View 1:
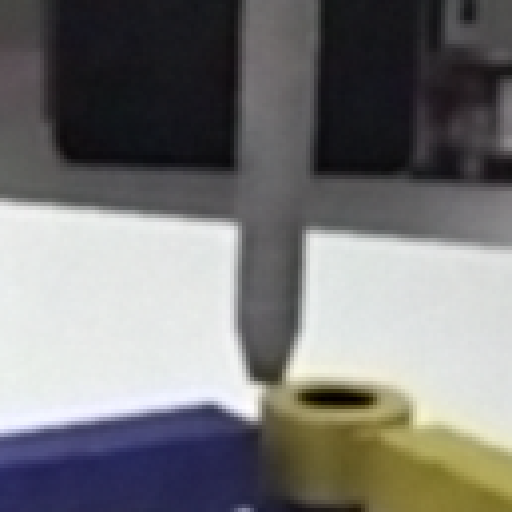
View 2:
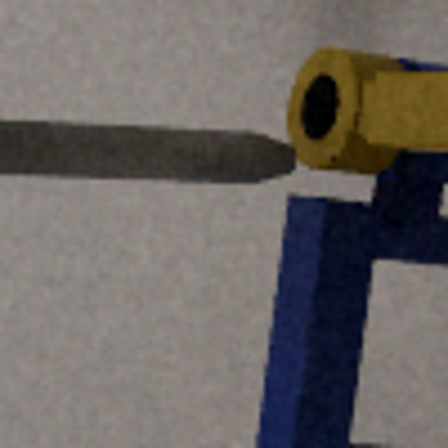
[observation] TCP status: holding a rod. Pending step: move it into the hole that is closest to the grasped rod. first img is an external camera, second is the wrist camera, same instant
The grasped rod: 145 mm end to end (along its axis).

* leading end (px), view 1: [266, 379]
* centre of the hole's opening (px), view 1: [336, 397]
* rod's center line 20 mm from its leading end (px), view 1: [274, 160]
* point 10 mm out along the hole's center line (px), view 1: [341, 289]
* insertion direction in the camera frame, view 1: [-0.06, 0.95, 0.32]
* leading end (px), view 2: [288, 159]
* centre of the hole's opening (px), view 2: [319, 107]
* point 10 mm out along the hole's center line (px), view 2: [245, 97]
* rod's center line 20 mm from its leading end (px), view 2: [144, 153]
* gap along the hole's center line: 2 mm
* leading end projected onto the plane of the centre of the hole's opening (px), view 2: [302, 161]
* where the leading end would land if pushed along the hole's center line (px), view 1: [265, 400]

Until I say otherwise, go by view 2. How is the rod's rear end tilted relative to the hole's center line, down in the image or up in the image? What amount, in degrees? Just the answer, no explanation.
3° down

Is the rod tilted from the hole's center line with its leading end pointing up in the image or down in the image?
up

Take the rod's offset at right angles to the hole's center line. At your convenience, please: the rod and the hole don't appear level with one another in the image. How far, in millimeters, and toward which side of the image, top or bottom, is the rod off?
Toward the bottom, 6 mm

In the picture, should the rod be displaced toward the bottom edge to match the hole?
No

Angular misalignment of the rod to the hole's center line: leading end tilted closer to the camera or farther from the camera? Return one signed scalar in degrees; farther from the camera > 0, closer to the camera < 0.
5

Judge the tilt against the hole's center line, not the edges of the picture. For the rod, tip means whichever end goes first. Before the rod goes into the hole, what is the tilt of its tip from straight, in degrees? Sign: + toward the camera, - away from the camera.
-5°
